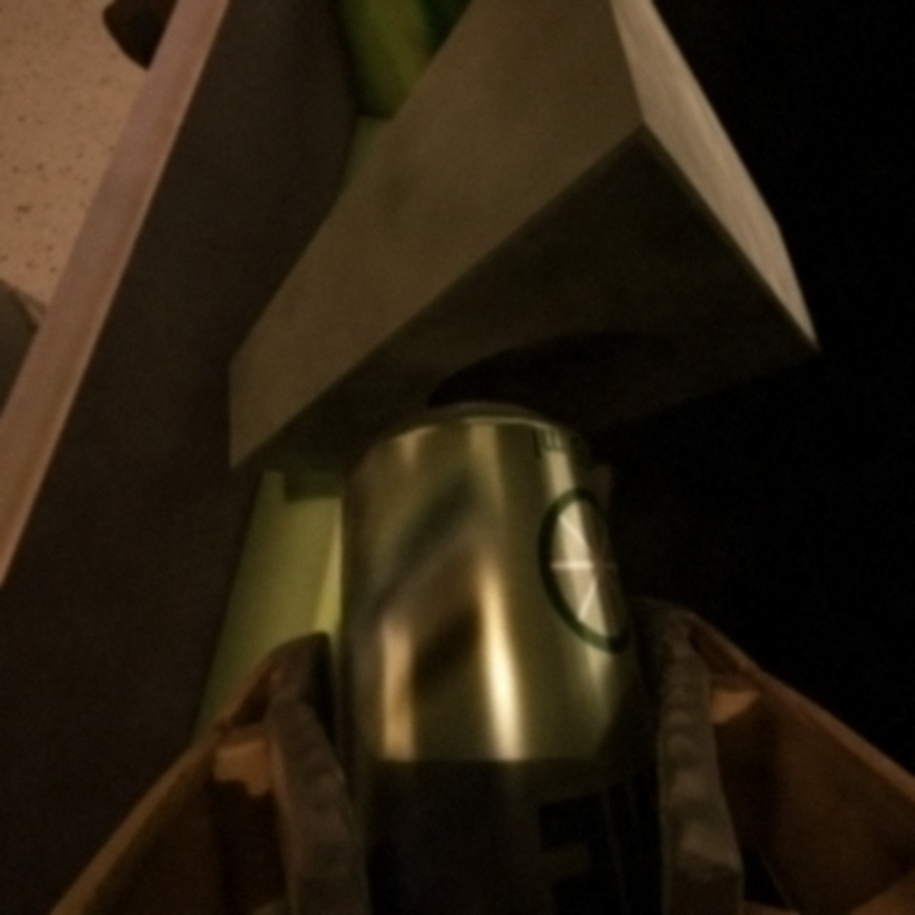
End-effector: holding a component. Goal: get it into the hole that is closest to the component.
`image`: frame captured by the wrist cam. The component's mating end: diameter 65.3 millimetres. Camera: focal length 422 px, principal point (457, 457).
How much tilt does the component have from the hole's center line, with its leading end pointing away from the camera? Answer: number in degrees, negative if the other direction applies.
9

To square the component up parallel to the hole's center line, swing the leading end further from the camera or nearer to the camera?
Nearer
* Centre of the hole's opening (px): (547, 394)
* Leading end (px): (462, 443)
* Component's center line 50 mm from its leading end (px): (484, 638)
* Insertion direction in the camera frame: [-0.12, -0.97, 0.22]
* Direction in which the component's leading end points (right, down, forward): [-0.10, -0.93, 0.36]
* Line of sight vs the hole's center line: 71°
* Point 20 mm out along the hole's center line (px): (559, 463)
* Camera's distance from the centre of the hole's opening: 12.4 cm

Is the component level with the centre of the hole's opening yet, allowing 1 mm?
No
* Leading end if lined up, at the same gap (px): (554, 432)
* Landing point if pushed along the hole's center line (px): (457, 406)
